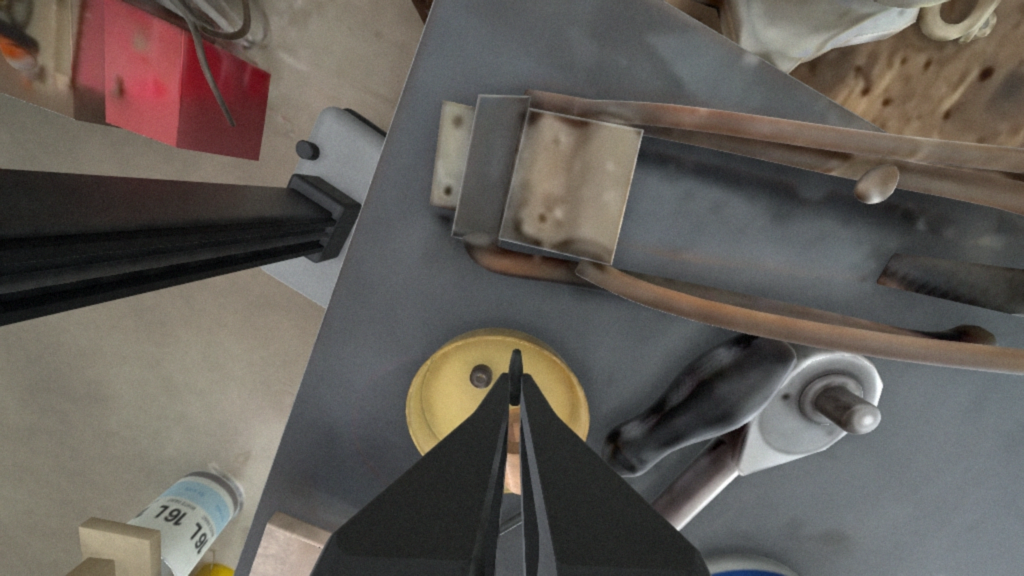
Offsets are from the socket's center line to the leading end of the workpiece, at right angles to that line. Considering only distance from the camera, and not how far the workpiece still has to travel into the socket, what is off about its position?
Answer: It is too far from the camera

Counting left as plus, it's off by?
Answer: -1.1 mm

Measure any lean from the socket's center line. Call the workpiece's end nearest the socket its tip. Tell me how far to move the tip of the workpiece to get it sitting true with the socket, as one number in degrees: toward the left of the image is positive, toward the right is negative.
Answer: -8°
